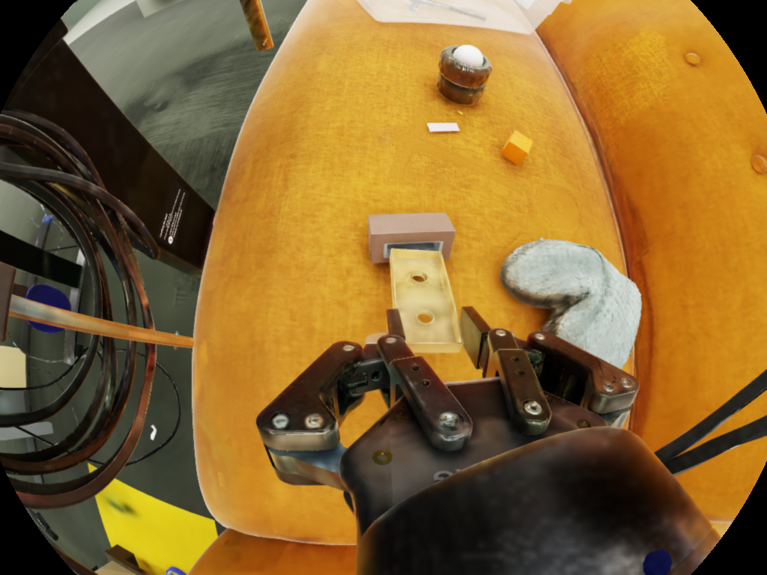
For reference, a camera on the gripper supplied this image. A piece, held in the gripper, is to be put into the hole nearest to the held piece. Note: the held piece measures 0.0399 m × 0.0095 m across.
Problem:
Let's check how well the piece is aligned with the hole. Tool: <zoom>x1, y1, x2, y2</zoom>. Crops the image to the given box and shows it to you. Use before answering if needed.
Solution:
<zoom>320, 200, 470, 350</zoom>
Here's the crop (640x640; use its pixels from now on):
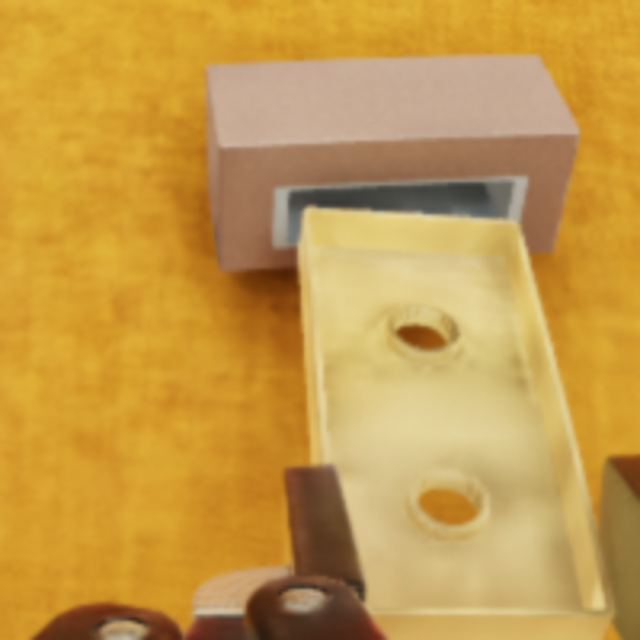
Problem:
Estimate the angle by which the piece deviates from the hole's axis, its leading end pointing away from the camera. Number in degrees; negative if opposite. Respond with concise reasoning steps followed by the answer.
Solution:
If it were straight, the piece would be seen about 41° from end-on
It's seen about 38° from end-on
Its tail end leans 41 - 38 = 3° nearer to the camera, so its leading end points further from the camera
So: 3
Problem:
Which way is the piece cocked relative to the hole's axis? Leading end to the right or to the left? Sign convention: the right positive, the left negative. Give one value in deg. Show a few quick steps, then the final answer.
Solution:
Leading end at [408, 232]
50 mm back along its center line: [440, 434]
If it were straight, that would be at [473, 437]
The difference has a component of 30.3 px to the left
At about 6.48 px/mm, that's 30.3 / 6.48 = 4.7 mm
Its tail end leans asin(4.7 / 50) = 5° that way, so its leading end points to the right
So: 5
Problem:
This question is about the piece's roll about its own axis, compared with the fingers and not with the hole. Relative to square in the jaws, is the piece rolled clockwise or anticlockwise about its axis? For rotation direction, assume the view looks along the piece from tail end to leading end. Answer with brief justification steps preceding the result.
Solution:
Across its leading end, its midline runs from [300, 226] to [513, 239]
Square in the fingers, that would run from [299, 233] to [515, 233]
So it's rolled about 4° clockwise
So: Clockwise
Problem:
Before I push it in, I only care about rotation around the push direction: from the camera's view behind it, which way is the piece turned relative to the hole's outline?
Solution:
Clockwise
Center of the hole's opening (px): [400, 211]
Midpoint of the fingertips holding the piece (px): [462, 527]
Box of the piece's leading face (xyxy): [297, 205, 519, 259]
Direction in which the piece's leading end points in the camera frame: [-0.02, -0.70, 0.71]
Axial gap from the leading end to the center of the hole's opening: 8.3 mm
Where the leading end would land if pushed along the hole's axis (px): [399, 204]
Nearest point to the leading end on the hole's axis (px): [410, 239]
